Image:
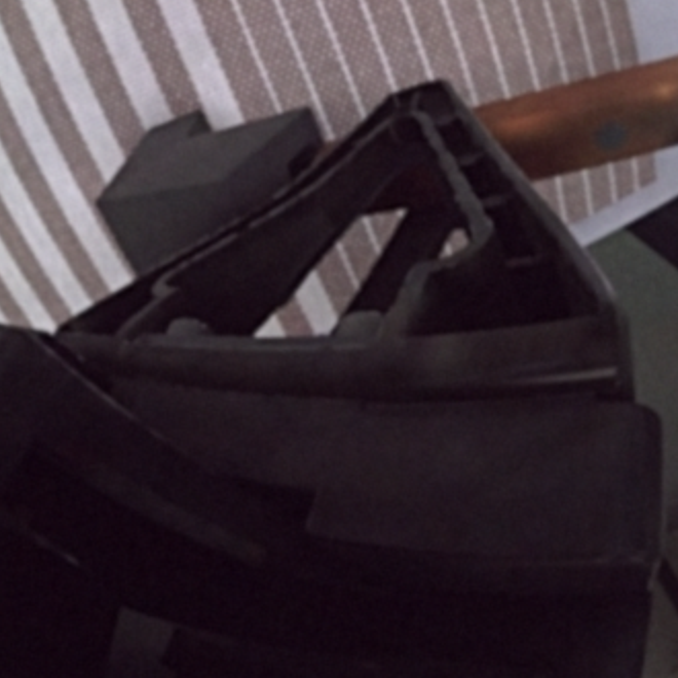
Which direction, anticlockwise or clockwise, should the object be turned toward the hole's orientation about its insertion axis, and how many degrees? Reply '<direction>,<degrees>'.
clockwise,12

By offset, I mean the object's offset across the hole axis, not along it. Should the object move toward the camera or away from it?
toward
